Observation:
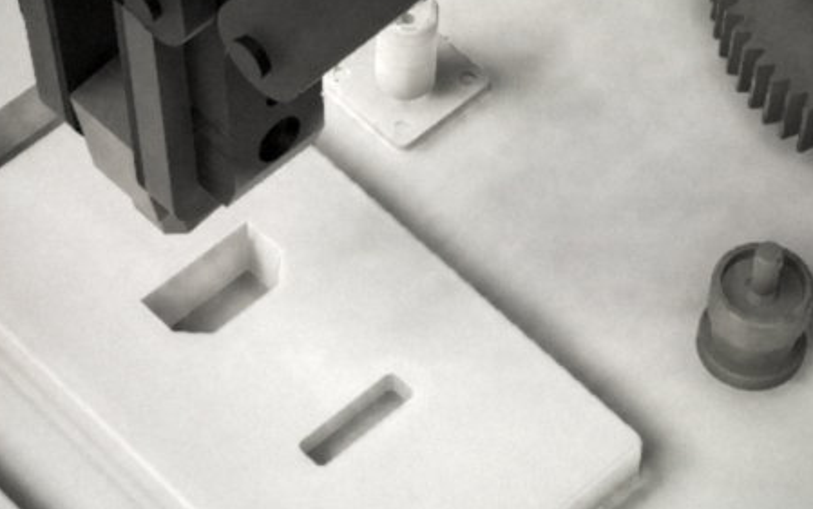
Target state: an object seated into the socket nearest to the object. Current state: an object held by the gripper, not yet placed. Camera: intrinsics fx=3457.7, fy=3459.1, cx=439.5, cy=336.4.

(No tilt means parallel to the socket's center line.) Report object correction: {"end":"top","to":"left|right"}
{"end":"top","to":"right"}

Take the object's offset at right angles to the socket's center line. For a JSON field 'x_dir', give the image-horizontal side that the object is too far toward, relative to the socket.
left

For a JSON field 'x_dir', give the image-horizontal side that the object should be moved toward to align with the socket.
right

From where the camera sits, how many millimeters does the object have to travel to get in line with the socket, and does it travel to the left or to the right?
2 mm, to the right

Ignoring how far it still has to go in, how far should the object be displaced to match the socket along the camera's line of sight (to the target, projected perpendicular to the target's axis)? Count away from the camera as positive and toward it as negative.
+1 mm

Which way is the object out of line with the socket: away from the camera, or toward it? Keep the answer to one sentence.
It is out of line toward the camera.

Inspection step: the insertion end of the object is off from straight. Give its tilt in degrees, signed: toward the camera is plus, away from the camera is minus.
-3°

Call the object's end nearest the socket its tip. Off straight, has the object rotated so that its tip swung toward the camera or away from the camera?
Away from the camera
